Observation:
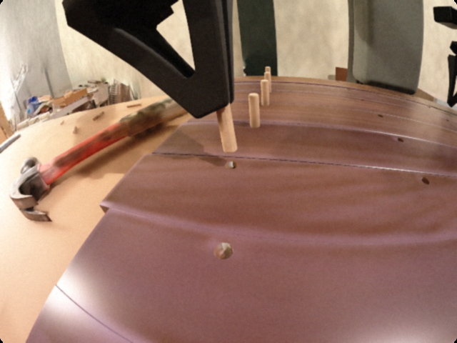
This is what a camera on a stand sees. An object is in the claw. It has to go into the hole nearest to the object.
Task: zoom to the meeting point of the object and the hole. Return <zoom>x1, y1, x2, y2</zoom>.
<zoom>170, 100, 270, 200</zoom>
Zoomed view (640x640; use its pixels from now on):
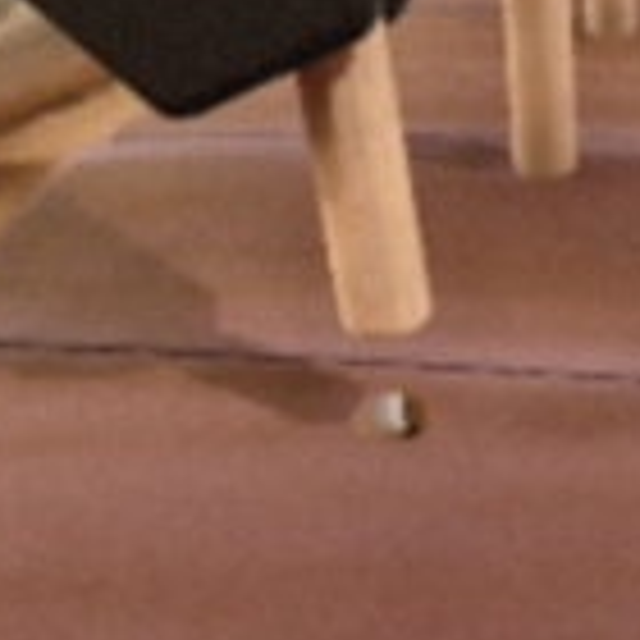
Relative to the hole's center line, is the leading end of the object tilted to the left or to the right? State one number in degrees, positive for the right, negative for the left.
4
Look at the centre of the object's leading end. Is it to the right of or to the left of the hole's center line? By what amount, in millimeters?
0.5 mm right
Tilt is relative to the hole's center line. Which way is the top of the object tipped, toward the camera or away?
away
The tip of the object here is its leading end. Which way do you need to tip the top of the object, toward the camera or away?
toward
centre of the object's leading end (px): (389, 324)
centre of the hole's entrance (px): (391, 417)
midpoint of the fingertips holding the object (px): (296, 70)
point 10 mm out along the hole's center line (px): (376, 286)
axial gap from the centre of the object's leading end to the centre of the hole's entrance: 7.4 mm
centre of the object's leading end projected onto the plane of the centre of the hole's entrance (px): (399, 420)
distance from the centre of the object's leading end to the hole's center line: 0.7 mm
